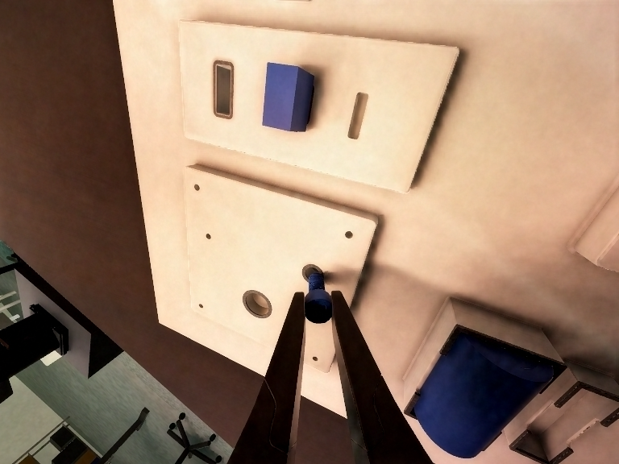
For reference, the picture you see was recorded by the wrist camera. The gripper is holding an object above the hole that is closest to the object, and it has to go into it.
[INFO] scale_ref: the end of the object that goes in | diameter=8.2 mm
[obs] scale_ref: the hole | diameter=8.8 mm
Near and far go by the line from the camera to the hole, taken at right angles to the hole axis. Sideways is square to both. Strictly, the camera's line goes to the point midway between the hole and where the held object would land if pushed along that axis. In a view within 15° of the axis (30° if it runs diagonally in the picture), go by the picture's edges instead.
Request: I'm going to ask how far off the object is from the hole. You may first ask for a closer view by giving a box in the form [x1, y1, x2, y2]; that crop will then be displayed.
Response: [250, 230, 350, 330]
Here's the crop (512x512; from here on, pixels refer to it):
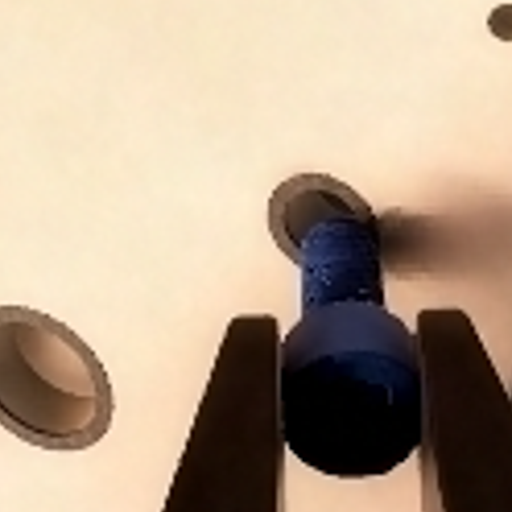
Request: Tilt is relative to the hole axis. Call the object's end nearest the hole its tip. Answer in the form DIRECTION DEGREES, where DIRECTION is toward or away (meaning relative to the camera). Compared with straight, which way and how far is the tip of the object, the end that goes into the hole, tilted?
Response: away 14.1
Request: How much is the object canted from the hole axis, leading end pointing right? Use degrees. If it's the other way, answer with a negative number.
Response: -17.1
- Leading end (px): [339, 251]
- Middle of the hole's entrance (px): [321, 226]
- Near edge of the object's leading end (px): [356, 219]
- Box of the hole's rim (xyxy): [282, 189, 361, 262]
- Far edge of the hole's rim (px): [304, 254]
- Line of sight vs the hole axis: 37.5°
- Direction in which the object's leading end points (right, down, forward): [-0.02, -0.31, 0.95]
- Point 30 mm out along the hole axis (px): [202, 406]
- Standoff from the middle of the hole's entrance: 2.1 mm
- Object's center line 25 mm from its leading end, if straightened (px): [245, 404]
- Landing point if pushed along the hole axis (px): [345, 241]
